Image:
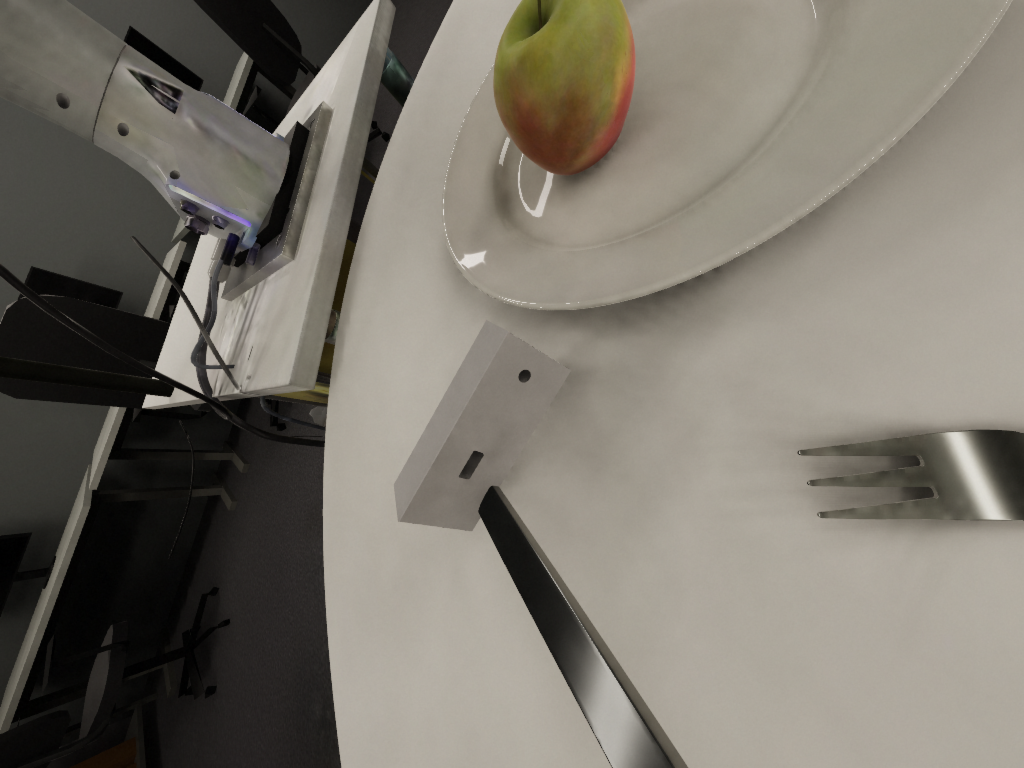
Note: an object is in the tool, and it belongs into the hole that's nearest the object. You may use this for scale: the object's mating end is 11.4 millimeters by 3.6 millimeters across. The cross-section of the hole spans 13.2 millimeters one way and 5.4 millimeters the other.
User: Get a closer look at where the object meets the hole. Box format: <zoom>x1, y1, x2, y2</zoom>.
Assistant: <zoom>330, 370, 560, 600</zoom>
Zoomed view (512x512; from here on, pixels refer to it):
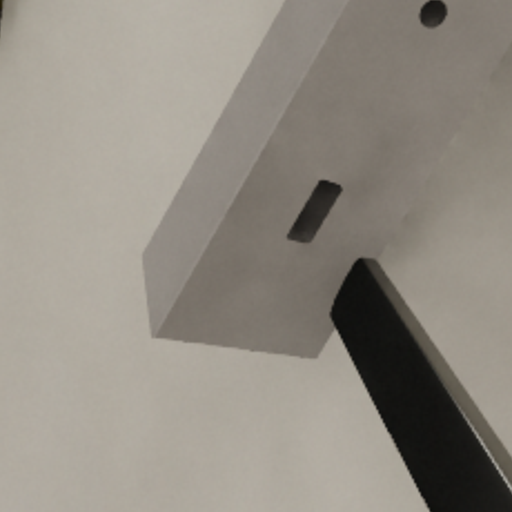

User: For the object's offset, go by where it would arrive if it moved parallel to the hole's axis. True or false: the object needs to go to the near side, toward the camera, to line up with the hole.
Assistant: False

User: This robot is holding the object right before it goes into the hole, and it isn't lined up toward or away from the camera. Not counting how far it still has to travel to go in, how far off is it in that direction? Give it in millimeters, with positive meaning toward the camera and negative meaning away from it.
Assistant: +3 mm

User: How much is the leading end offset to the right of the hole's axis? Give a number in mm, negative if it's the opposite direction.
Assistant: 0

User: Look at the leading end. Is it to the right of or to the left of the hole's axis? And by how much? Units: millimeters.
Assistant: 0 mm

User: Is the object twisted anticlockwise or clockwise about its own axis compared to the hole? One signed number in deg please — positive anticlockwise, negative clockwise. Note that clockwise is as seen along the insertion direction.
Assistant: 3

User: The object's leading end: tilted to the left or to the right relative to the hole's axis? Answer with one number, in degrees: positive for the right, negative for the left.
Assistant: -4

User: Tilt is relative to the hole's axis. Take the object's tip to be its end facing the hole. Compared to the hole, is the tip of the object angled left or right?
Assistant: Left.

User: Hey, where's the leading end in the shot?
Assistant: (350, 284)

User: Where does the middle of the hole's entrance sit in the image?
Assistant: (315, 212)

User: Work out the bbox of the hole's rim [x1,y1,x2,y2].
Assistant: [285, 178, 344, 244]

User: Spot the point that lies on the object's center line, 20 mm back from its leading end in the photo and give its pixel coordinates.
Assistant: (412, 385)

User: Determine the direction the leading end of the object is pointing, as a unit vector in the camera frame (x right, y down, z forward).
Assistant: [-0.47, -0.34, 0.82]

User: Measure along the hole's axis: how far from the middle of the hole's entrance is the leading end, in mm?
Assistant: 22 mm

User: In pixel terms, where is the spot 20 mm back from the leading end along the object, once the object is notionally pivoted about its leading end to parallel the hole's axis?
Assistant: (403, 390)

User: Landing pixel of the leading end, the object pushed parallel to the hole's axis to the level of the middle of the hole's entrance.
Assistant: (310, 202)

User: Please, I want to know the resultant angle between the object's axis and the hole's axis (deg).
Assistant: 4
